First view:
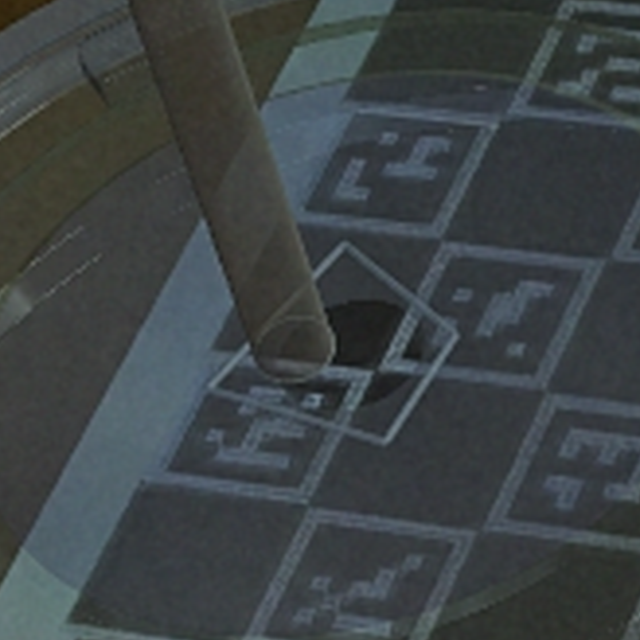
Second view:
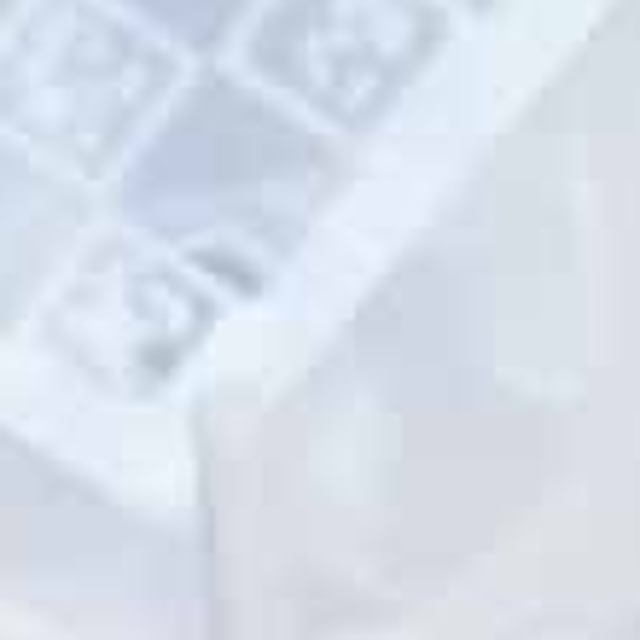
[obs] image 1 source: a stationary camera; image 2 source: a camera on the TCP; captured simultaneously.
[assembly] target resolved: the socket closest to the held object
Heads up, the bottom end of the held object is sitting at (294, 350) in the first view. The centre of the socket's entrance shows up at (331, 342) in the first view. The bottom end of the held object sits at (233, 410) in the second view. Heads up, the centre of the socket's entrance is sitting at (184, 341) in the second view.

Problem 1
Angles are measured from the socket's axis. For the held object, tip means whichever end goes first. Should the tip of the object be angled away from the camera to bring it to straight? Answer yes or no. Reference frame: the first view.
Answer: no

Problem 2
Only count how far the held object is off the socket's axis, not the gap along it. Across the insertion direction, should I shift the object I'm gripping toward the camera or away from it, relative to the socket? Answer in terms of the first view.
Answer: I should shift it away from the camera.

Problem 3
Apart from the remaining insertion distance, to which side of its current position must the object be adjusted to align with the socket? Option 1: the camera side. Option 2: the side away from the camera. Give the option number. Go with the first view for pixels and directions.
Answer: 2

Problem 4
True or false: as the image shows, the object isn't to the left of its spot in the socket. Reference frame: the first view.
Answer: False

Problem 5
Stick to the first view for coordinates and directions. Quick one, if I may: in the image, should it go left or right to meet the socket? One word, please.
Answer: right
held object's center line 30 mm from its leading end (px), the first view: (203, 84)
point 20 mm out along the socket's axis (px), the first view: (267, 146)
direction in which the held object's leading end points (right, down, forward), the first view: [0.17, 0.56, 0.81]
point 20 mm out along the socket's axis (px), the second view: (162, 516)
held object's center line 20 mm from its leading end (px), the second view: (250, 588)
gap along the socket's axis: 0.004 m
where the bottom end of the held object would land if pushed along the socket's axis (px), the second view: (237, 374)
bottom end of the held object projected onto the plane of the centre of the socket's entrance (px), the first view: (307, 389)
